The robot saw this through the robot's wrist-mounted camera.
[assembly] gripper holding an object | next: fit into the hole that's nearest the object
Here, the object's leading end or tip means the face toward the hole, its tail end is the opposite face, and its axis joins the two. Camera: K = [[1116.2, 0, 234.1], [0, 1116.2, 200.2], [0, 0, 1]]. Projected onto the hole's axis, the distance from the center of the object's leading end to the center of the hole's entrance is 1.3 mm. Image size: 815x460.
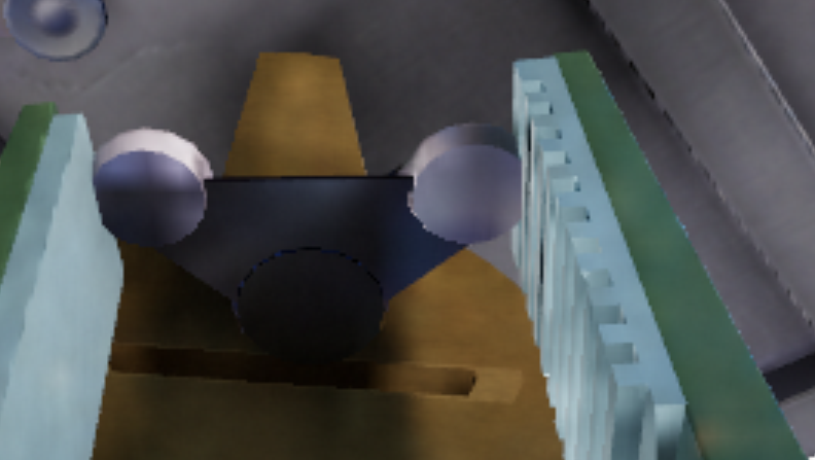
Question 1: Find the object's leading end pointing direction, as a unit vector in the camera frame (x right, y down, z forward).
[0.05, 0.85, 0.53]
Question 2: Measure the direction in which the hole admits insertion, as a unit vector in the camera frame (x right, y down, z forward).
[-0.04, 0.80, 0.60]
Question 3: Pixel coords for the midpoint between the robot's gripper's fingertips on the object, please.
[308, 177]
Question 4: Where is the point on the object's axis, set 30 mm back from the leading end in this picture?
[308, 140]
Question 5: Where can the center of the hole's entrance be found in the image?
[289, 370]
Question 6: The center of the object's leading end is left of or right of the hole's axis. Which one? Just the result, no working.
Right
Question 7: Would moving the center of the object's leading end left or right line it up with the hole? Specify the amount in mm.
Left, 2.4 mm
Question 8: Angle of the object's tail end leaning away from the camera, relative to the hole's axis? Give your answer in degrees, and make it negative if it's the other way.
4
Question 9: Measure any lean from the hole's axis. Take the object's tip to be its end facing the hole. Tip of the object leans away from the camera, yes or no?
No
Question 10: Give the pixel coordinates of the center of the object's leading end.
[311, 363]
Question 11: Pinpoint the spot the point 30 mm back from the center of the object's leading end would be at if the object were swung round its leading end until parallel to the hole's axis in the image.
[334, 153]
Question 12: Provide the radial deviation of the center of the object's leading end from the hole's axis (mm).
2.4 mm
